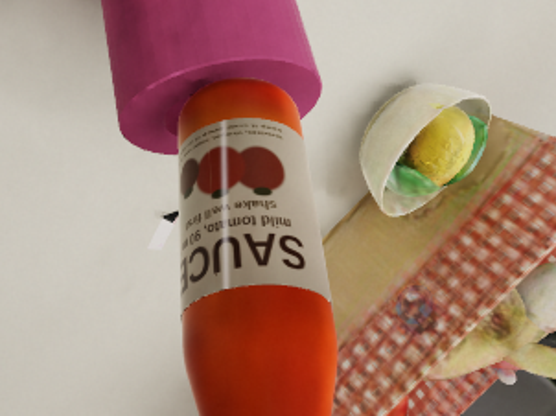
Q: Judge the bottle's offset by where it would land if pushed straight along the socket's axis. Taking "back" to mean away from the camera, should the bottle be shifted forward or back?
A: back
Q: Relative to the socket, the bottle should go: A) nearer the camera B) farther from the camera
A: B
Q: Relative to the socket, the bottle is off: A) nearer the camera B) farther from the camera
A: A
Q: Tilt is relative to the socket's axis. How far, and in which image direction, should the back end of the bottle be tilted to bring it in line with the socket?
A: 7° to the right
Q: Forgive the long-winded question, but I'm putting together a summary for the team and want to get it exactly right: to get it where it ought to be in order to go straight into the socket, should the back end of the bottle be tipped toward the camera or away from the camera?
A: Away
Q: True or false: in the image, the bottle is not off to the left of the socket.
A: True
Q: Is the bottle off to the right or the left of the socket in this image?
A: The right
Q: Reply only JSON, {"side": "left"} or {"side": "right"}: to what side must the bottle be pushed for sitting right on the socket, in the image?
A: {"side": "left"}
